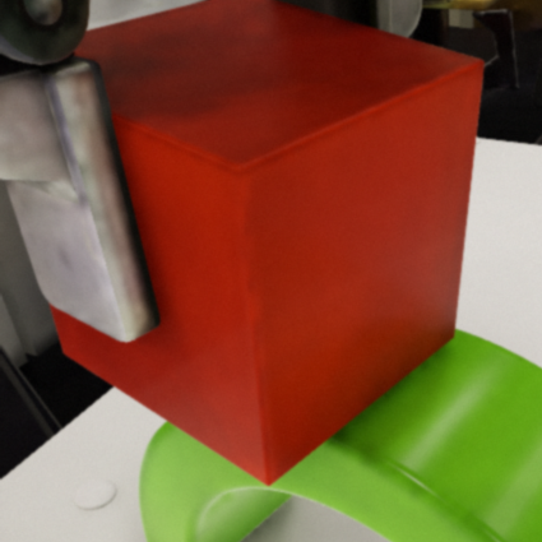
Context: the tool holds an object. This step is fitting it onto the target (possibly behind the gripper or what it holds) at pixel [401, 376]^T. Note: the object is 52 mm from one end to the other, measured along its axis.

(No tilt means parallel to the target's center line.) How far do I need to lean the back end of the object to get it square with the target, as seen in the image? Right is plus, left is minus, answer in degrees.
-5°
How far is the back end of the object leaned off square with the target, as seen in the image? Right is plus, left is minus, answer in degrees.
5°
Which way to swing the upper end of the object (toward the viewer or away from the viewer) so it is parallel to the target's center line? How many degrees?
away, 4°
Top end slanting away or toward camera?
toward
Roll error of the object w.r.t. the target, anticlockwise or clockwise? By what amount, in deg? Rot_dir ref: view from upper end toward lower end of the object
clockwise, 1°
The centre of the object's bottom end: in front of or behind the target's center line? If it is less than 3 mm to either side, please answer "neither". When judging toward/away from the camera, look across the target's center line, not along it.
behind
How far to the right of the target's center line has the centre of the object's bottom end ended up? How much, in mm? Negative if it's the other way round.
-23.8
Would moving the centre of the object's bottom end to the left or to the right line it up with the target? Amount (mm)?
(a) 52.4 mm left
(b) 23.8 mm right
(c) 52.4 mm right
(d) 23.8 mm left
b
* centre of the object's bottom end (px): (266, 345)
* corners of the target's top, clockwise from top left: (276, 412), (410, 309), (515, 344), (390, 464)
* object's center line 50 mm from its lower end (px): (246, 68)
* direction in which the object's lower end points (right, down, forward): [-0.06, 0.76, 0.65]
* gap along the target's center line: 4.4 mm
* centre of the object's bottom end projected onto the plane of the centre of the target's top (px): (269, 365)
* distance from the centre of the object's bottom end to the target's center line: 25.3 mm
